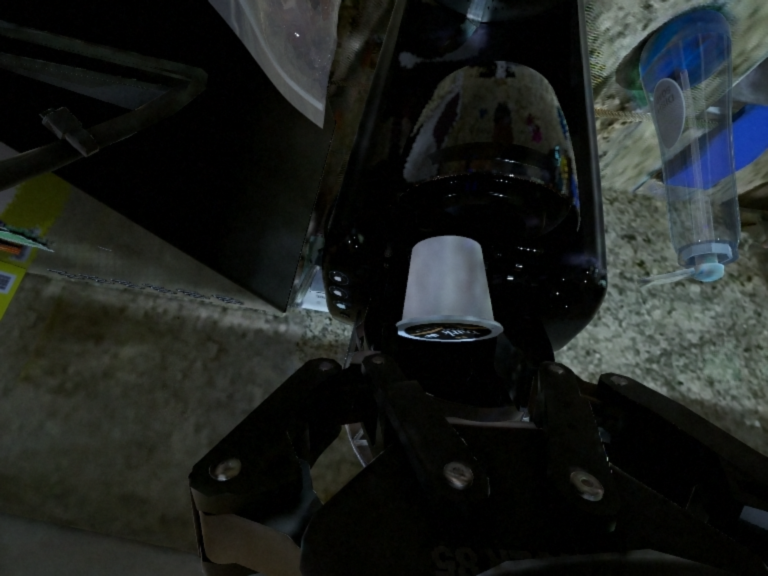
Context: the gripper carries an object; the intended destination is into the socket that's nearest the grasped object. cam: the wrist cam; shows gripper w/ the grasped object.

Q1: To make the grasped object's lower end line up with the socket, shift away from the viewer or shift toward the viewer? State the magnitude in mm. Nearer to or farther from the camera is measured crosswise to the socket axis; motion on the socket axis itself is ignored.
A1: 4 mm toward

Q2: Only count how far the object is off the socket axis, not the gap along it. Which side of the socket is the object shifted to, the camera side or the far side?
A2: The far side, 4 mm.

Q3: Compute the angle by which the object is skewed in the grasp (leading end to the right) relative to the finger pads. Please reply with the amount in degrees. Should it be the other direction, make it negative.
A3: -0.3

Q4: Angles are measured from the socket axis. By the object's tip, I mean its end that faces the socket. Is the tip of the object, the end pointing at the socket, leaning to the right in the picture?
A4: No

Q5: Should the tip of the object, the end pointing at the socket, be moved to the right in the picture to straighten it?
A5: Yes

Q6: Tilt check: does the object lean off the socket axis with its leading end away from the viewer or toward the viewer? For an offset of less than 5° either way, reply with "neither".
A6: neither

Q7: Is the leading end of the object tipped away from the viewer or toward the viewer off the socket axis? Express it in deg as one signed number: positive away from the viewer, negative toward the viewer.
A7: 1.0
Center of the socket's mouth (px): [476, 228]
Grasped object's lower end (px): [446, 251]
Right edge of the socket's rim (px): [524, 231]
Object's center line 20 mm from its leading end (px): [446, 287]
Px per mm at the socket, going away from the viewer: 0.9
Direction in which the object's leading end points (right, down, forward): [0.05, -0.95, 0.32]
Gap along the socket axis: 13 mm
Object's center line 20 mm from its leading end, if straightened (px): [441, 287]
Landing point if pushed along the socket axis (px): [448, 230]
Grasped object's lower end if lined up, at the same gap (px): [474, 250]
